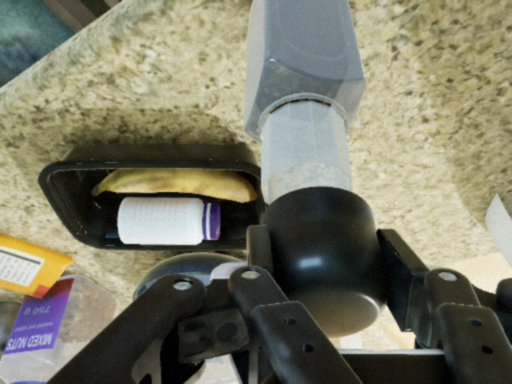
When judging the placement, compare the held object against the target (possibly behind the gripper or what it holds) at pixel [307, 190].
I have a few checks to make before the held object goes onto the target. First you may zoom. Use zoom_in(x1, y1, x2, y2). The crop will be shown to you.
zoom_in(180, 60, 460, 340)
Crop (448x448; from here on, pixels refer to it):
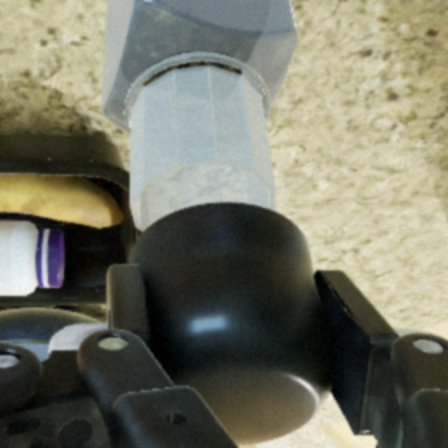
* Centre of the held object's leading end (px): (218, 263)
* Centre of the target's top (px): (203, 209)
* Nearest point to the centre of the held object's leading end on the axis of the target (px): (207, 264)
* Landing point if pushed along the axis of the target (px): (213, 208)
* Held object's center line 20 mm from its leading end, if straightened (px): (224, 332)

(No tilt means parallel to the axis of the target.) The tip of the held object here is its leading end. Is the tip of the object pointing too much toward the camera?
No

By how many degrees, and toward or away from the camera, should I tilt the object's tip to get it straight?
4.4 degrees, toward the camera.
